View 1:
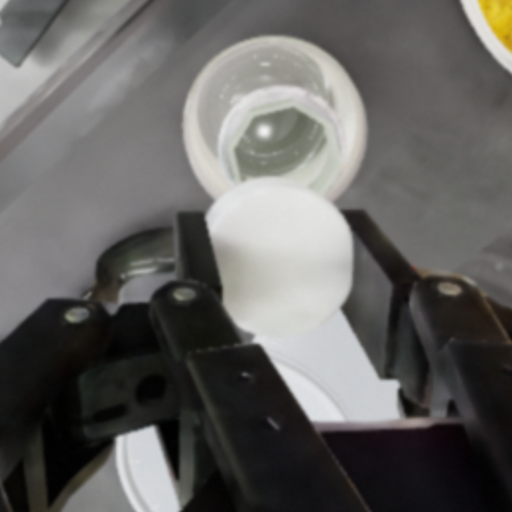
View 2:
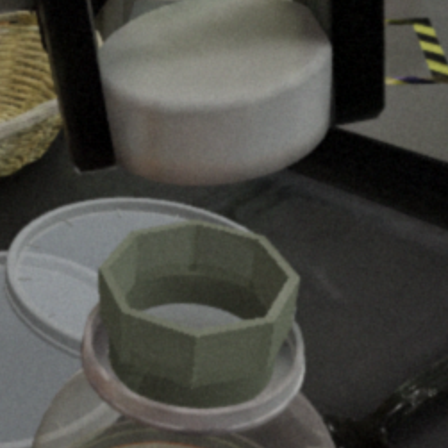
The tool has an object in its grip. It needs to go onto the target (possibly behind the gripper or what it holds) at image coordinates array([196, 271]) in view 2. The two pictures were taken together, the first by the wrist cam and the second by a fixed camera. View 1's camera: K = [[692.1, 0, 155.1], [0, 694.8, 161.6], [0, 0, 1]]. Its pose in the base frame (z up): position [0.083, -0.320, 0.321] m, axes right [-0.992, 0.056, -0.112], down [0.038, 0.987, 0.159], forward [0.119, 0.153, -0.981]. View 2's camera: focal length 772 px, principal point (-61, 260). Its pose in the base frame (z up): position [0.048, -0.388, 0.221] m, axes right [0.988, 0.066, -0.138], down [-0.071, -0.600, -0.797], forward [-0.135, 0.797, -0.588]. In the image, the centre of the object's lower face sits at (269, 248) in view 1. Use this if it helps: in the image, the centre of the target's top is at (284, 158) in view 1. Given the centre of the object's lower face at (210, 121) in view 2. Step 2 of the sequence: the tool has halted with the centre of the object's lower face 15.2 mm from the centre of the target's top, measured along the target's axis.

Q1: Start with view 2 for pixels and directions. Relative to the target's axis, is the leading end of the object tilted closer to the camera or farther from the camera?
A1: Farther
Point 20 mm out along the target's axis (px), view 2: (204, 157)
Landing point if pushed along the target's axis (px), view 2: (204, 201)
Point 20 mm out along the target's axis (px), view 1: (290, 172)
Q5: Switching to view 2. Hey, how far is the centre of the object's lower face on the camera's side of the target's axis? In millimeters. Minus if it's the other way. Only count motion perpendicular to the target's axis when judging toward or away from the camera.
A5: -19.8
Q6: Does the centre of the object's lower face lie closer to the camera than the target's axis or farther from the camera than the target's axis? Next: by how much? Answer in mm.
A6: 19.8 mm farther
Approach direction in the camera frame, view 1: [0.11, -0.16, 0.98]
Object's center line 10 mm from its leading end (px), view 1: (277, 257)
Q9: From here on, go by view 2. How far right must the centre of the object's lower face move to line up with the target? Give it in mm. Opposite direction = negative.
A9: -0.5
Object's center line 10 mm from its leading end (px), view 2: (208, 66)
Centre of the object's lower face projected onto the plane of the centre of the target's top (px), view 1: (266, 232)
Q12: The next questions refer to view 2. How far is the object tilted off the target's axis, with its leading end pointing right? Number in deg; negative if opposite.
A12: 6
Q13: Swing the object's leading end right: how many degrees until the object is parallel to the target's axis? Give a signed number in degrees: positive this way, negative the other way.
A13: -6
